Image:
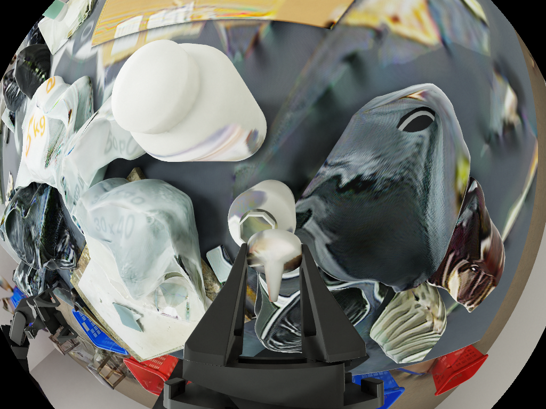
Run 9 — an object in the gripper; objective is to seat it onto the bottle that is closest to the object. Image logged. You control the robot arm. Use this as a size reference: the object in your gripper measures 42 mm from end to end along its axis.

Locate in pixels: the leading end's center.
(274, 245)

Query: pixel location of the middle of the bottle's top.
(256, 232)

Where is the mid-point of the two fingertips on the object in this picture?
(274, 247)

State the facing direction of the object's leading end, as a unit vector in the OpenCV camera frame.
[0.02, -0.67, 0.74]

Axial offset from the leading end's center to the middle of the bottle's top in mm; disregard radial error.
24.8 mm

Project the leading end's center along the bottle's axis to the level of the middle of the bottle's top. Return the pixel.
(276, 233)

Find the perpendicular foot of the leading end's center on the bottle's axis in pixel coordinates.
(250, 243)

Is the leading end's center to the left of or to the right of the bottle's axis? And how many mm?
16.3 mm right

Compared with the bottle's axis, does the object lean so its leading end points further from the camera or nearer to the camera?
nearer

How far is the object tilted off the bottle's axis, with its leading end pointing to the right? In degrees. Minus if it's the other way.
-12

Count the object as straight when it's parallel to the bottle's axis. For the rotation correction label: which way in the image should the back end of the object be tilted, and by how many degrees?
Left, 12°

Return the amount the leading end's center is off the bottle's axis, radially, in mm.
17.0
